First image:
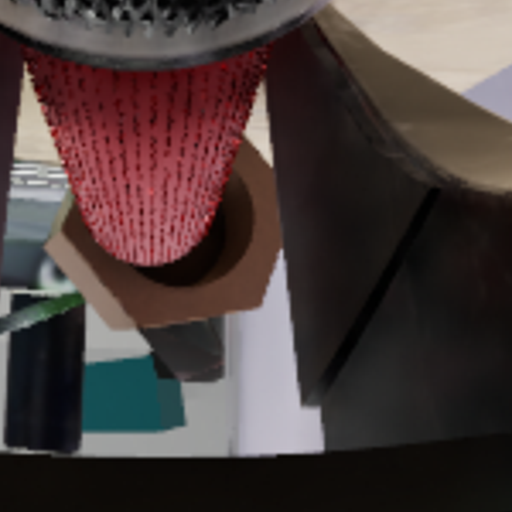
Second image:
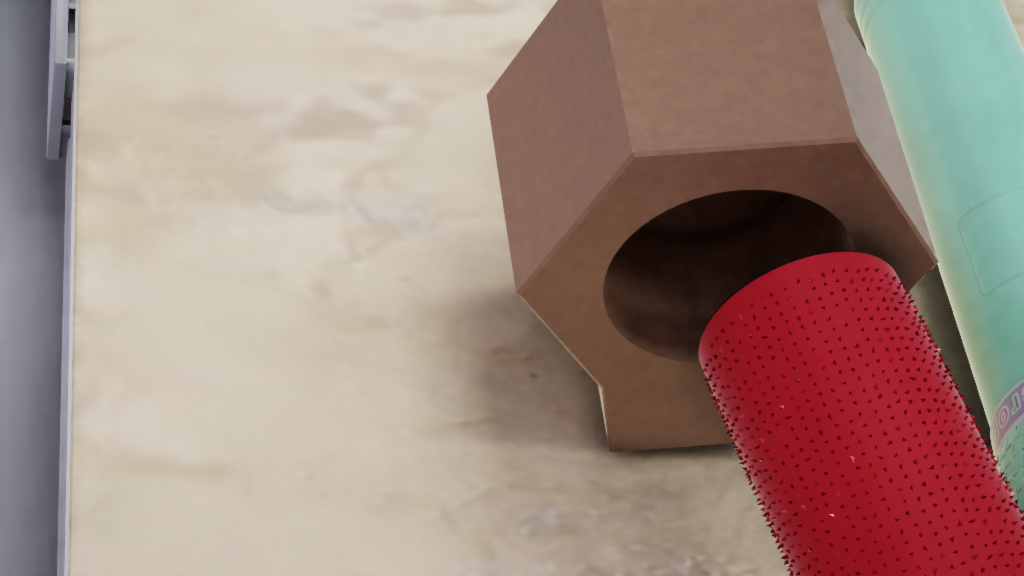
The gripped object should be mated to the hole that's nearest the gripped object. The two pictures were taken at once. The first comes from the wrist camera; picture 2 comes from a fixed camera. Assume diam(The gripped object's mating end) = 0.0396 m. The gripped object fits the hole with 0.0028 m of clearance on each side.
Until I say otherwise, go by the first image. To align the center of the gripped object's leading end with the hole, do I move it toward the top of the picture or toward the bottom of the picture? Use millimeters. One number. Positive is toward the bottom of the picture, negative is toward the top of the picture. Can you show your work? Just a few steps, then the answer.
Leading end at (148, 203), hole at (183, 215)
Gap along the axis ≈ 6.0 mm
Pushed straight in, it lands at (144, 206)
Its miss has a component of 8.4 px toward the top of the picture
Scale that way ≈ 3.19 px/mm
Offset = 8.4 / 3.19 = 2.6 mm
Final answer: 2.6
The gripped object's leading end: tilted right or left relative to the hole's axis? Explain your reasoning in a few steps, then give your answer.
Leading end at (148, 203)
50 mm back along its center line: (147, 166)
If it were straight, that would be at (188, 176)
The difference has a component of 39.9 px left
At about 3.96 px/mm, that's 39.9 / 3.96 = 10.1 mm
Its back end leans asin(10.1 / 50) = 12° that way, so its leading end points right
Final answer: Right
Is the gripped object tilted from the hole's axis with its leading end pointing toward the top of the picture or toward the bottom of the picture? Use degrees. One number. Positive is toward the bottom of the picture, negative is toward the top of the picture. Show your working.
Leading end at (148, 203)
50 mm back along its center line: (147, 166)
If it were straight, that would be at (188, 176)
The difference has a component of 8.8 px toward the top of the picture
At about 3.89 px/mm, that's 8.8 / 3.89 = 2.3 mm
Its back end leans asin(2.3 / 50) = 3° that way, so its leading end points toward the bottom of the picture
Final answer: 3
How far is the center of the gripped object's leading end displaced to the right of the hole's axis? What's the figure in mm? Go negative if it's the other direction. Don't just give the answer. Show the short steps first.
Leading end at (148, 203), hole at (183, 215)
Gap along the axis ≈ 6.0 mm
Pushed straight in, it lands at (144, 206)
Its miss has a component of 39.2 px left
Scale that way ≈ 3.24 px/mm
Offset = 39.2 / 3.24 = 12.1 mm
Final answer: -12.1
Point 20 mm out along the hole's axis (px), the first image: (199, 207)
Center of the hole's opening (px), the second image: (729, 279)
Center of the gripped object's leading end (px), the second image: (797, 317)
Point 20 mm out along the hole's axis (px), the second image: (749, 366)
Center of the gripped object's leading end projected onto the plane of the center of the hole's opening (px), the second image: (790, 292)
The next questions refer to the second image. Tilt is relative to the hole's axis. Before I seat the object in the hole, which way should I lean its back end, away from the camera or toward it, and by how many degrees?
Toward the camera, by 7 degrees.
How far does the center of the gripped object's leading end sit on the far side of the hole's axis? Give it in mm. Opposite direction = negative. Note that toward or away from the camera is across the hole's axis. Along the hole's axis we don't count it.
7.3
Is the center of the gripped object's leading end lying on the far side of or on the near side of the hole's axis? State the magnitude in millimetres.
7.3 mm to the far side
